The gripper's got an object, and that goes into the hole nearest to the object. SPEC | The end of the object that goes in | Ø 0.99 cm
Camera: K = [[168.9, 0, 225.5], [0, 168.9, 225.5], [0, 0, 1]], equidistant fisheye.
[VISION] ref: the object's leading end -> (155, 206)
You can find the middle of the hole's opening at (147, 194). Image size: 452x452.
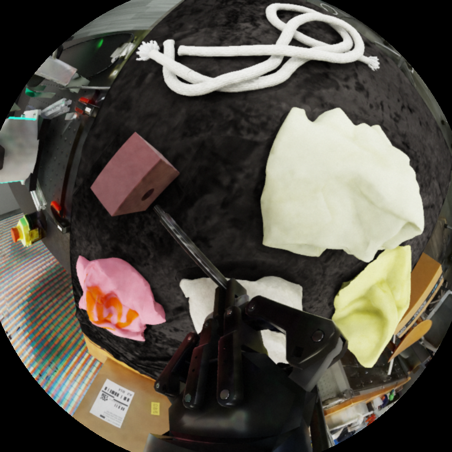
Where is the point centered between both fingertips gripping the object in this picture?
(230, 288)
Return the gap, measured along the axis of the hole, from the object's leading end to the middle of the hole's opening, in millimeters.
13.1
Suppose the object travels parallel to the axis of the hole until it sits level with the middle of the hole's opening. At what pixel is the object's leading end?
(146, 196)
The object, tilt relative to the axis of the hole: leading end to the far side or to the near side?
far side
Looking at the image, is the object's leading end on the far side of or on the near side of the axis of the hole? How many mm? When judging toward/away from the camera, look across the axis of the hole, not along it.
Unclear from this view: probably between 3.0 mm to the near side and 11.0 mm to the far side. A closer look or another angle would help.
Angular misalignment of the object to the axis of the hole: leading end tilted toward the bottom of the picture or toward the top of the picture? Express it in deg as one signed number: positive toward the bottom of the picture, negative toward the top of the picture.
-4
